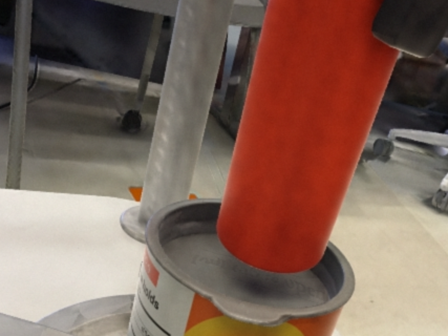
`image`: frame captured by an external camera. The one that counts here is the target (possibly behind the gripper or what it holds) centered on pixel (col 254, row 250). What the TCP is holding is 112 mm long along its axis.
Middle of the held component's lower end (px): (269, 240)
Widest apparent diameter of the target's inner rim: 192 px
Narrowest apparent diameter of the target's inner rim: 93 px
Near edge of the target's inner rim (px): (236, 300)
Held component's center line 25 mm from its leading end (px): (290, 171)
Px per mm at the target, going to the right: 3.3
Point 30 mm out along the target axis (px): (283, 162)
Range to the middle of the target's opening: 18.8 cm
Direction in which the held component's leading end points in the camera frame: [-0.27, 0.78, 0.56]
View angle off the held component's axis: 56°
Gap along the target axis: 3.0 mm
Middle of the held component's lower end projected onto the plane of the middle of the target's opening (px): (267, 248)

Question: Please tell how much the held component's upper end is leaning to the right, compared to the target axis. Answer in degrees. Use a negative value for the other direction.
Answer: -2

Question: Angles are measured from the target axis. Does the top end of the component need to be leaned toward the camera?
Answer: No

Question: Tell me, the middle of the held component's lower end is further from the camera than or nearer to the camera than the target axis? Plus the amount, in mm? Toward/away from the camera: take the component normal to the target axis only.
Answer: 4.0 mm further

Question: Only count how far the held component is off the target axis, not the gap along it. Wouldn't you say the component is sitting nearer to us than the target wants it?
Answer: No

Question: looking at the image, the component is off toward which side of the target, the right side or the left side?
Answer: the right side

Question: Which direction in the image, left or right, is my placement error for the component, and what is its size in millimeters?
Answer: Right, 3.7 mm
